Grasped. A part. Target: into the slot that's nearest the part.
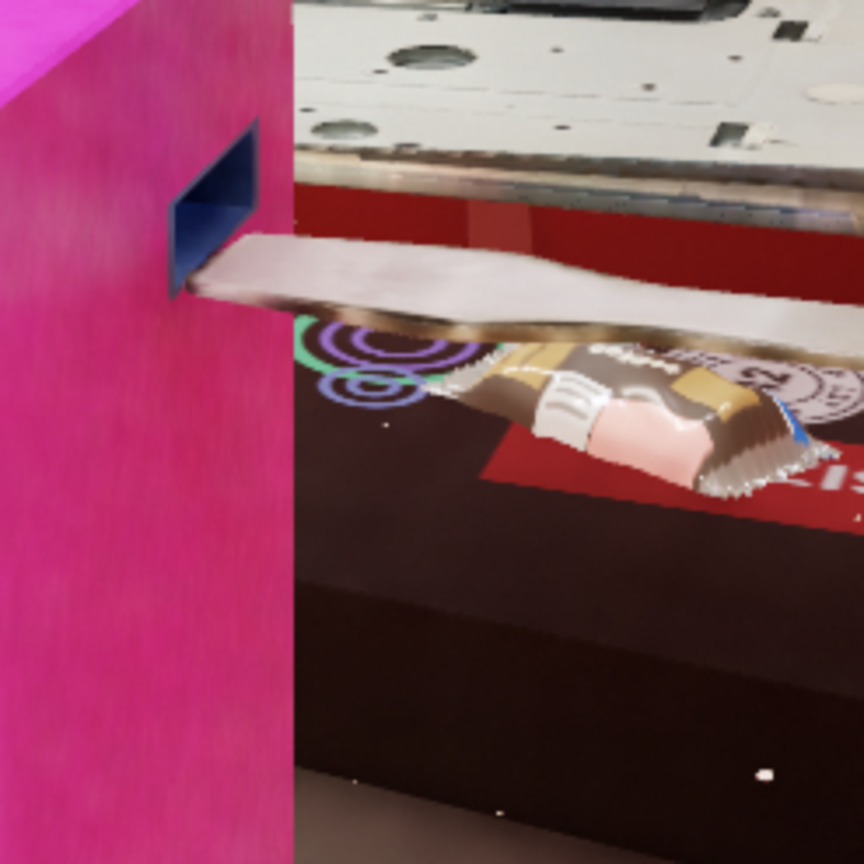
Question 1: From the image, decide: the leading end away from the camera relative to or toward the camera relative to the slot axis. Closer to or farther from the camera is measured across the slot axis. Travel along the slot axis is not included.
toward

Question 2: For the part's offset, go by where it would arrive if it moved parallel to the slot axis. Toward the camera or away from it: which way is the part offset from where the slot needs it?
Toward
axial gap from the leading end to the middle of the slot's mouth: 3 mm
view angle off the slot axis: 74°
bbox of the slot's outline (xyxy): [174, 126, 254, 290]
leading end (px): x=203, y=261
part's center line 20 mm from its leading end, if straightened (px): x=535, y=295

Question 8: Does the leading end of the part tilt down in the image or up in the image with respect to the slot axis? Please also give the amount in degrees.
1° up

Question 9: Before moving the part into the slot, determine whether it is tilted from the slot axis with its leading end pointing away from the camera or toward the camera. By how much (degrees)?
0°
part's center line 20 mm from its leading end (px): x=535, y=299

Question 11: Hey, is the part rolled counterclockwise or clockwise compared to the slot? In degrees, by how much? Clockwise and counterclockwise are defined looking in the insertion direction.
1° clockwise
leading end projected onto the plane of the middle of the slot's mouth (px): x=164, y=258
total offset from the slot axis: 11 mm
